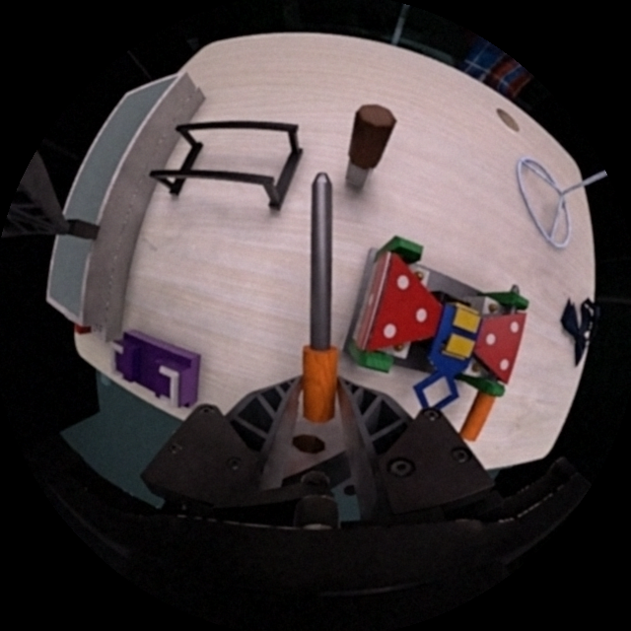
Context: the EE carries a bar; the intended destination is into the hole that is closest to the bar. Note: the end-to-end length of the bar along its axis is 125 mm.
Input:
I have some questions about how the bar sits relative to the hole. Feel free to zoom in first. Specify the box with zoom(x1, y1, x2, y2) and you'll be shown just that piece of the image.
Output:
zoom(240, 290, 450, 500)
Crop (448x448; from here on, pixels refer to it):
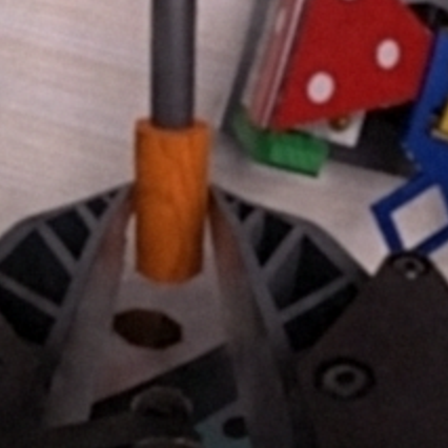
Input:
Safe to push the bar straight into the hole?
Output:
Not yet. Swing the bar's rear end 10° right and 7° away from the camera, pivoting on its leading end. Shift the bar 2 mm left and 3 mm toward the camera. Then push it straight in.
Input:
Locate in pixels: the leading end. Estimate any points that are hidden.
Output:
(169, 265)
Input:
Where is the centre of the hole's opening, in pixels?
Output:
(148, 327)
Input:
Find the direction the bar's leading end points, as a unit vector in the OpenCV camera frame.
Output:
[-0.01, 0.99, 0.16]
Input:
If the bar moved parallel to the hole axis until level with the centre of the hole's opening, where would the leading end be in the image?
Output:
(155, 323)
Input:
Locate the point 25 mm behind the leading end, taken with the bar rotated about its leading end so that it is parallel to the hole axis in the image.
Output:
(189, 177)
